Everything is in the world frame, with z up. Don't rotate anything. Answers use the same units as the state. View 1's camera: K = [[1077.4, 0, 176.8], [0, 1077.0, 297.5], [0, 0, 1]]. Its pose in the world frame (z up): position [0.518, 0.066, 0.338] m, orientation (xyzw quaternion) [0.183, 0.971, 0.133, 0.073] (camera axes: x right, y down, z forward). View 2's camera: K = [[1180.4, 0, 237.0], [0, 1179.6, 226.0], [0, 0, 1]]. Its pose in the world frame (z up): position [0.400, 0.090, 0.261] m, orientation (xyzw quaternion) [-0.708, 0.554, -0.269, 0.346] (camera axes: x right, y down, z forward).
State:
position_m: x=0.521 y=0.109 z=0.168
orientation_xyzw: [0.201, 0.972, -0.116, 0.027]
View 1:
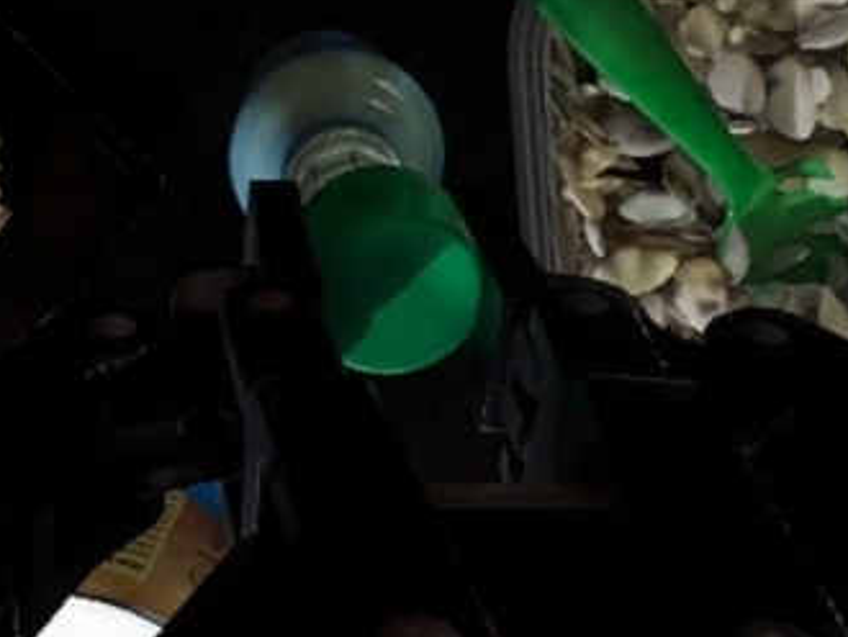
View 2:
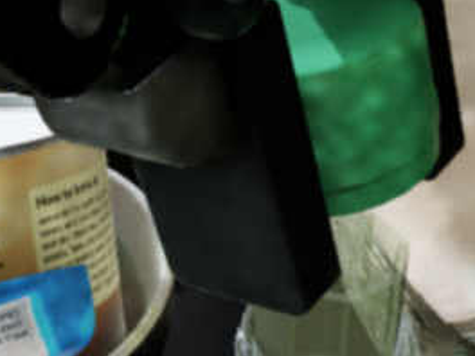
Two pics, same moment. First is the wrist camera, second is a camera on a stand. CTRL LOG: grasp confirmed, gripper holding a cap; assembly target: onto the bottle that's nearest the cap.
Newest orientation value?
[0.201, 0.972, -0.116, 0.027]

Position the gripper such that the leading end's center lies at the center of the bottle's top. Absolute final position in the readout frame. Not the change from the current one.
x=0.523 y=0.109 z=0.152

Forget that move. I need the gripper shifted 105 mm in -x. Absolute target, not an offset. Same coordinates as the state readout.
x=0.416 y=0.109 z=0.168
